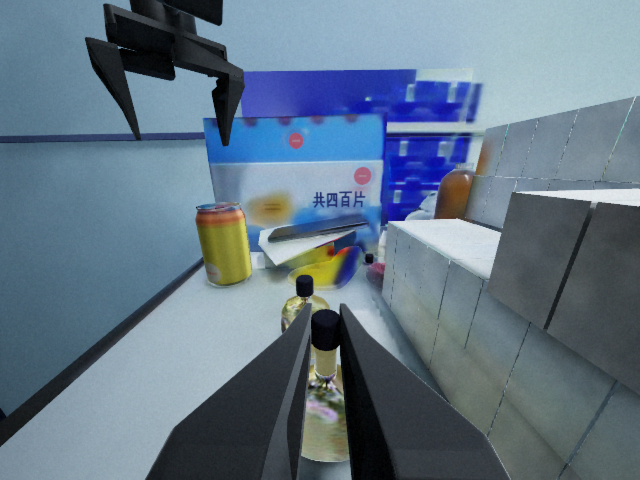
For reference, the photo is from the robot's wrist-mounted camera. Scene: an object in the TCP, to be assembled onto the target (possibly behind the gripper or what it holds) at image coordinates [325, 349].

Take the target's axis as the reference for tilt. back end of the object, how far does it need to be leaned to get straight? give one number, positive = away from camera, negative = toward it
-4°
